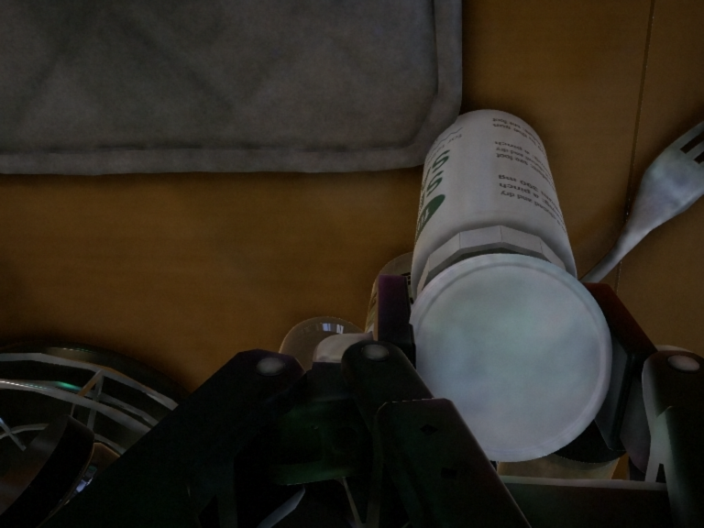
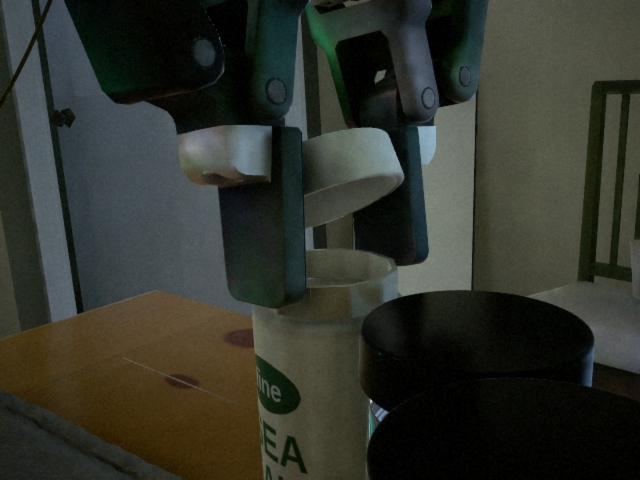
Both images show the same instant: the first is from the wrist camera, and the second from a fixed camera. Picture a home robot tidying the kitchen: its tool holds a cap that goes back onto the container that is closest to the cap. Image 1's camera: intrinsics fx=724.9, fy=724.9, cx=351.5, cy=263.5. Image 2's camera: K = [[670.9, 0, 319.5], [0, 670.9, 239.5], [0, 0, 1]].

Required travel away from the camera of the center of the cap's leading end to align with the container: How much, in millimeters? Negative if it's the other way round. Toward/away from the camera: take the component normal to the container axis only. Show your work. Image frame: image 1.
Image 1: leading end at x=498, y=350, container at x=494, y=309
Image 2: leading end at x=326, y=206, container at x=327, y=265
Let g be the gap along the axis, d the offset away from image 1's camera, and s the offset to the right in image 1
s ≈ 0.1 mm
In image 1 it looks 8.7 mm out along the axis: 0.55 g + 0.83 d = 8.7
In image 2 it looks 14.9 mm out along the axis: 0.96 g - 0.15 d + 0.23 s = 14.9
Solving: g = 15.5 mm, d = 0.2 mm
Answer: -0.2

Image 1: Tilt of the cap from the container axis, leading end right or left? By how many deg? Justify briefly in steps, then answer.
Leading end at x=498, y=350
10 mm back along its center line: x=507, y=357
If it were straight, that would be at x=501, y=379
The difference has a component of 8.0 px right
At about 5.05 px/mm, that's 8.0 / 5.05 = 1.6 mm
Its back end leans asin(1.6 / 10) = 9° that way, so its leading end points left
Answer: 9 degrees left

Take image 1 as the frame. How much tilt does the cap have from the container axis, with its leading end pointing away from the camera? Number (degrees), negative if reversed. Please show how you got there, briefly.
Leading end at x=498, y=350
10 mm back along its center line: x=507, y=357
If it were straight, that would be at x=501, y=379
The difference has a component of 18.4 px closer to the camera
At about 3.95 px/mm, that's 18.4 / 3.95 = 4.7 mm
Its back end leans asin(4.7 / 10) = 28° that way, so its leading end points farther from the camera
Answer: 28
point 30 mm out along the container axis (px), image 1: x=502, y=393
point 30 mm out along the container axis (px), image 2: x=324, y=149
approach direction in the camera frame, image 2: [0.03, 0.97, 0.24]
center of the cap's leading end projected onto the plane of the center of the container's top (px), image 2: x=328, y=265
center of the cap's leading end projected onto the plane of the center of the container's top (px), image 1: x=494, y=310
